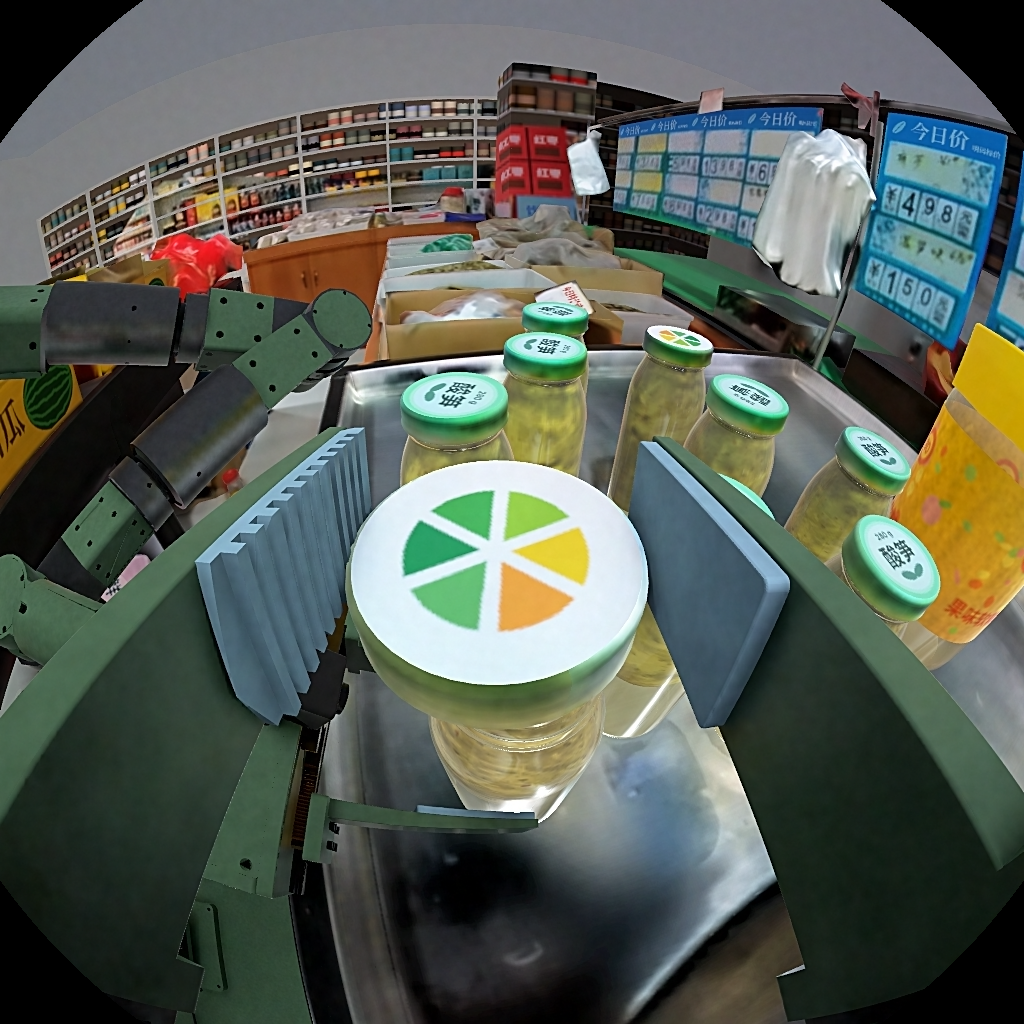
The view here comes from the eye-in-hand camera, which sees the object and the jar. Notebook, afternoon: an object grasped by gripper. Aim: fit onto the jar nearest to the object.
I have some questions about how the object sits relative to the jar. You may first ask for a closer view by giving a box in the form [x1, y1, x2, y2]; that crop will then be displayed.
[240, 380, 750, 890]
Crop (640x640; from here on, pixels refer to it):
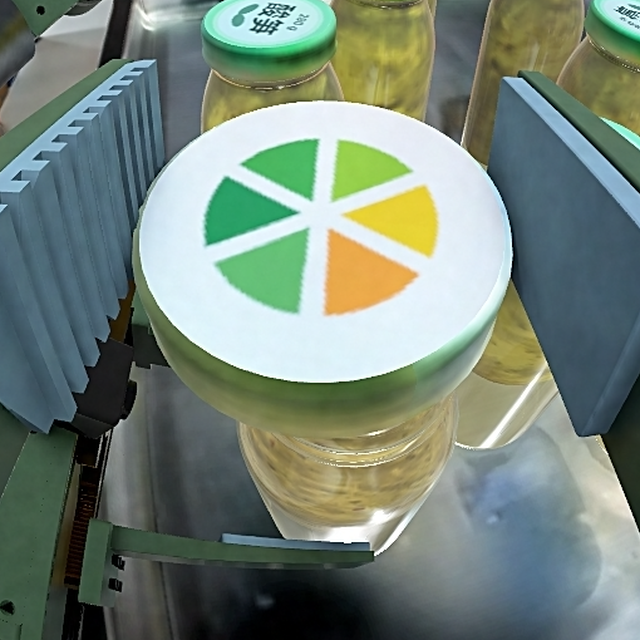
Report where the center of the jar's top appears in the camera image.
[354, 337]
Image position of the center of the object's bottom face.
[322, 270]
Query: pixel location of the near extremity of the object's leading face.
[310, 440]
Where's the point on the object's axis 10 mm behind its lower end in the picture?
[321, 226]
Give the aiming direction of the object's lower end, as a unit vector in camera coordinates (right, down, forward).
[-0.01, 0.73, 0.68]
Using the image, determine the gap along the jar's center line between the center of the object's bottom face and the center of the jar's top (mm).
34.1
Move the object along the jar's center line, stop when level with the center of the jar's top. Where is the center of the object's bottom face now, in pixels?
[323, 371]
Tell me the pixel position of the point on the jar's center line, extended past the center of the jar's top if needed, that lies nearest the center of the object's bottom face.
[363, 230]
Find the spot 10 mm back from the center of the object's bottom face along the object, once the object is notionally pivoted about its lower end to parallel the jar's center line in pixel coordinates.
[322, 226]
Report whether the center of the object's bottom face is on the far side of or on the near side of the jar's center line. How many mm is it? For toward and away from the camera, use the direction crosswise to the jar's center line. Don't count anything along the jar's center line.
8.1 mm to the near side
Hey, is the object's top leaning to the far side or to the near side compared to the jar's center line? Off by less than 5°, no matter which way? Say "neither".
neither
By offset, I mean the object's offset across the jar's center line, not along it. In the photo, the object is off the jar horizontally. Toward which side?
The left side
